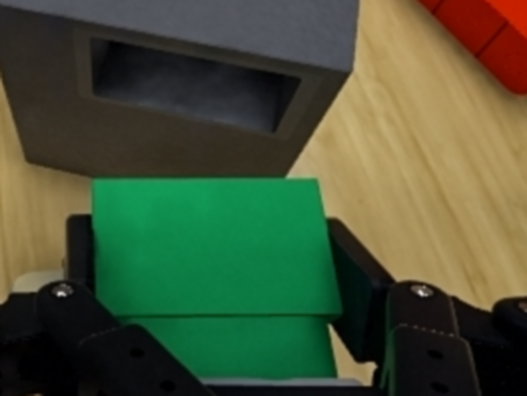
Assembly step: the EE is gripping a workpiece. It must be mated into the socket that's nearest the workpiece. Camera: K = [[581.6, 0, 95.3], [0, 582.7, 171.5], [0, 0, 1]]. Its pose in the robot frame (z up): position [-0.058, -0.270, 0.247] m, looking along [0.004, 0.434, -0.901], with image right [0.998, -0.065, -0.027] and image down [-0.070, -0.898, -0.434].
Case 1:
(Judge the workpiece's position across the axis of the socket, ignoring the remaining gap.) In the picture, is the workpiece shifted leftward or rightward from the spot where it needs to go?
It's shifted rightward.
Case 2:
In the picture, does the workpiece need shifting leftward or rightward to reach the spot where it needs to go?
It needs shifting leftward.
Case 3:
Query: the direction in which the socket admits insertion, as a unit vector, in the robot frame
[0.32, 0.95, 0.00]
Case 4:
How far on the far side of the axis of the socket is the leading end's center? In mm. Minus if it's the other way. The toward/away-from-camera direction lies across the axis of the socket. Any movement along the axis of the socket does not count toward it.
+2.9
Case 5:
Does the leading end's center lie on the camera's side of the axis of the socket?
No
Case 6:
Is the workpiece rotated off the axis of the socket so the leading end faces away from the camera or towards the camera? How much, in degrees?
1.3° away
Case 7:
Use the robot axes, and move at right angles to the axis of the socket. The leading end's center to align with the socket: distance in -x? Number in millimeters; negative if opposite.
+9.9
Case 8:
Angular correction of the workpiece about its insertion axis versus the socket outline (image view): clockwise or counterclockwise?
counterclockwise
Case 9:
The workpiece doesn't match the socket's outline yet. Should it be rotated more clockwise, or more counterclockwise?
It should be rotated more counterclockwise.
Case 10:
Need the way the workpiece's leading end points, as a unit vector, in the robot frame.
[0.06, 1.00, -0.03]
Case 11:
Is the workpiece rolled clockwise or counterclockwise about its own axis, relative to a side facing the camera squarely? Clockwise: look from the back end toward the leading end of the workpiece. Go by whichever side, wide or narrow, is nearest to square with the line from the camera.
Clockwise
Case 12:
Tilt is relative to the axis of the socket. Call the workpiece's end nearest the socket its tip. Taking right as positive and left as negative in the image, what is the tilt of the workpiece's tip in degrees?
-15.5°
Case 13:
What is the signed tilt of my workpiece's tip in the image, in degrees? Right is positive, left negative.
-15.5°
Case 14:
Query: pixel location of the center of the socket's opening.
[187, 87]
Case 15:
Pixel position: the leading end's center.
[196, 201]
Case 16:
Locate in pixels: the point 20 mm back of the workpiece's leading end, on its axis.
[202, 265]
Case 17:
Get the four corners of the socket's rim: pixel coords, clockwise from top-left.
[89, 36], [302, 78], [274, 133], [92, 95]
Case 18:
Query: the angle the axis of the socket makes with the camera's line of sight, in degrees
55.5
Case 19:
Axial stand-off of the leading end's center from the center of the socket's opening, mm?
37.4 mm
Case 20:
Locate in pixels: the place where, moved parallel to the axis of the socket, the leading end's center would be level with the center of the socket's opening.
[217, 98]
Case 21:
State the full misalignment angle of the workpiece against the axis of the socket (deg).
15.5
